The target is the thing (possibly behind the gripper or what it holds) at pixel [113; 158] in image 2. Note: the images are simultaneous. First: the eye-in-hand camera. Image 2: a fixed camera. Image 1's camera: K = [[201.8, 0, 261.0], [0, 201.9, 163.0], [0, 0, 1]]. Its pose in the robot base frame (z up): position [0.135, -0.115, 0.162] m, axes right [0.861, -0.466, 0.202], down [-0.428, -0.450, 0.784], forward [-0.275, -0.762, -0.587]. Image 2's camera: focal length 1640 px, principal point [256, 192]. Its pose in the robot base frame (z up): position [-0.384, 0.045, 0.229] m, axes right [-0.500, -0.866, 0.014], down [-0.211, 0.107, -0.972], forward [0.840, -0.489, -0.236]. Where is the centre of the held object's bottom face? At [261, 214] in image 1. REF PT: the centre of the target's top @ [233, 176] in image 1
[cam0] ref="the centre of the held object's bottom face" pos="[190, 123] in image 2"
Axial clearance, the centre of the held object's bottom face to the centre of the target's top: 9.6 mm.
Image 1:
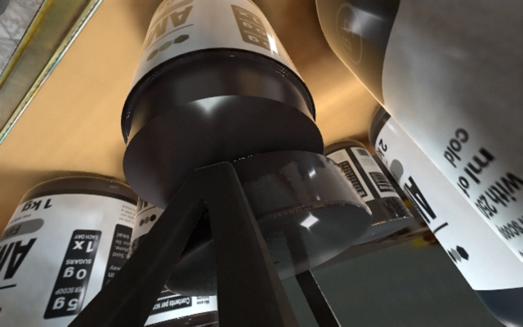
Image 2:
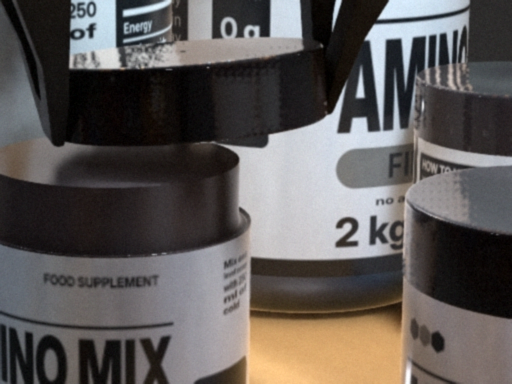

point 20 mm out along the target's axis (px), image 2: [113, 98]
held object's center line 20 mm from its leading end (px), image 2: [185, 64]
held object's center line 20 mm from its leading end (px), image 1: [272, 252]
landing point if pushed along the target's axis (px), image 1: [258, 198]
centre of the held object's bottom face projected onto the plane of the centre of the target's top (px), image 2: [189, 151]
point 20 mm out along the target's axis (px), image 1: [239, 218]

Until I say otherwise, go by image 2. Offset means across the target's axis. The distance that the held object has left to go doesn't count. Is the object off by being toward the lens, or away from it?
Away from the lens, 10.1 mm.

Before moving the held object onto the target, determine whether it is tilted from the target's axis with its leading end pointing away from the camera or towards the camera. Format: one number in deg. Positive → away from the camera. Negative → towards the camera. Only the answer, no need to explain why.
-4

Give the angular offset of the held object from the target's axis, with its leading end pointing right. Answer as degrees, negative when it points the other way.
5

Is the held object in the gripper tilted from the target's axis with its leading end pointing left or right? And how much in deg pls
right, 5°

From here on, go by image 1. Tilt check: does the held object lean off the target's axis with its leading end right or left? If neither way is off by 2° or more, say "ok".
left

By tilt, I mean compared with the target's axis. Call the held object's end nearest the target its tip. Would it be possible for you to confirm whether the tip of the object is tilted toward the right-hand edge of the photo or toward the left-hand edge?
It is tilted toward the left-hand edge.

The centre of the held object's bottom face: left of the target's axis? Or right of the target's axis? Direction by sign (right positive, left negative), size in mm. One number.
10.0

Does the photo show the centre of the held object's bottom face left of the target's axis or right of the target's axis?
right
